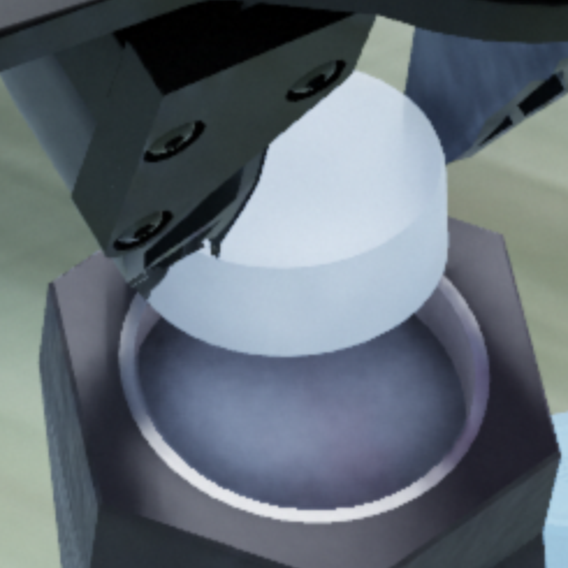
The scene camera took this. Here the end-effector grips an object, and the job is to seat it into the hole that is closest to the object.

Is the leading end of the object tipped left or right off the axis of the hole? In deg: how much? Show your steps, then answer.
Leading end at [289, 250]
10 mm back along its center line: [286, 176]
If it were straight, that would be at [299, 193]
The difference has a component of 15.5 px left
At about 9.93 px/mm, that's 15.5 / 9.93 = 1.6 mm
Its tail end leans asin(1.6 / 10) = 9° that way, so its leading end points right
Answer: right, 9 deg

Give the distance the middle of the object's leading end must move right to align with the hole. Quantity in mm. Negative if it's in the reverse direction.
3.7

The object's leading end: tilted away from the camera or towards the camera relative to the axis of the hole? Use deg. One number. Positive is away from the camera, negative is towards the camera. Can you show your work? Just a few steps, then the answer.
Leading end at [289, 250]
10 mm back along its center line: [286, 176]
If it were straight, that would be at [299, 193]
The difference has a component of 15.6 px away from the camera
At about 8.01 px/mm, that's 15.6 / 8.01 = 1.9 mm
Its tail end leans asin(1.9 / 10) = 11° that way, so its leading end points towards the camera
Answer: -11

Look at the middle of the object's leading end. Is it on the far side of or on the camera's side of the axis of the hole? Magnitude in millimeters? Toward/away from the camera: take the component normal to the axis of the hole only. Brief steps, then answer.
Leading end at [289, 250], hole at [304, 366]
Gap along the axis ≈ 5.1 mm
Pushed straight in, it lands at [284, 278]
Its miss has a component of 82.1 px away from the camera
Scale that way ≈ 8.02 px/mm
Offset = 82.1 / 8.02 = 10.2 mm
Answer: far side, 10.2 mm
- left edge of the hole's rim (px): [135, 335]
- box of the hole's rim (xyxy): [133, 226, 475, 509]
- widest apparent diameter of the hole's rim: 343 px
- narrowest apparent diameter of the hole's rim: 280 px
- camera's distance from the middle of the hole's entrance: 70.3 cm
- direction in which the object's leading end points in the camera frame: [0.00, 0.72, 0.69]
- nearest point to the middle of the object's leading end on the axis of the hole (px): [310, 337]
